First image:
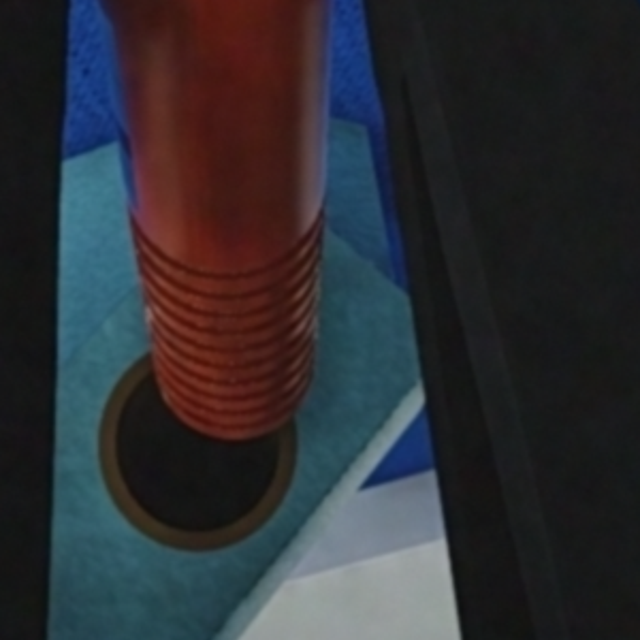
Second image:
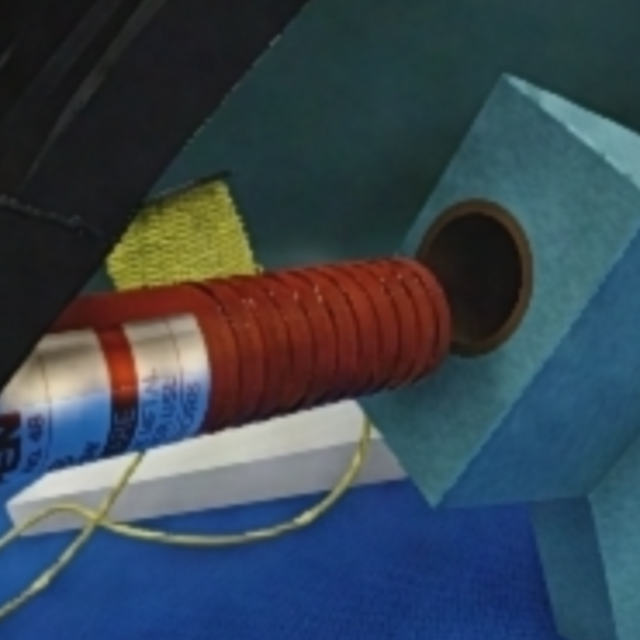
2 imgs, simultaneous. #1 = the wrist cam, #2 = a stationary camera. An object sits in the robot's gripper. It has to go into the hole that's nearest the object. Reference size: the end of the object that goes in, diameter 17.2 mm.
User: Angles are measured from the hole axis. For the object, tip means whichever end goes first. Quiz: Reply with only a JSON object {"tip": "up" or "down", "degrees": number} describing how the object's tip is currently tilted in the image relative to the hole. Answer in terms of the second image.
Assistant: {"tip": "up", "degrees": 11}
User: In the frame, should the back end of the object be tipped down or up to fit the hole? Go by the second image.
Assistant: up
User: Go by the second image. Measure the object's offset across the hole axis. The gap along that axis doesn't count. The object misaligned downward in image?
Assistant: Yes
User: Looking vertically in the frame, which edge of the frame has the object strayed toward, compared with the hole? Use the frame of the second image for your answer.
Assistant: The bottom edge
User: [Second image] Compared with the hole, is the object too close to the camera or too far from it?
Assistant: Too far
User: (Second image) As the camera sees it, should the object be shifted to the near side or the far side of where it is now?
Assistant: the near side
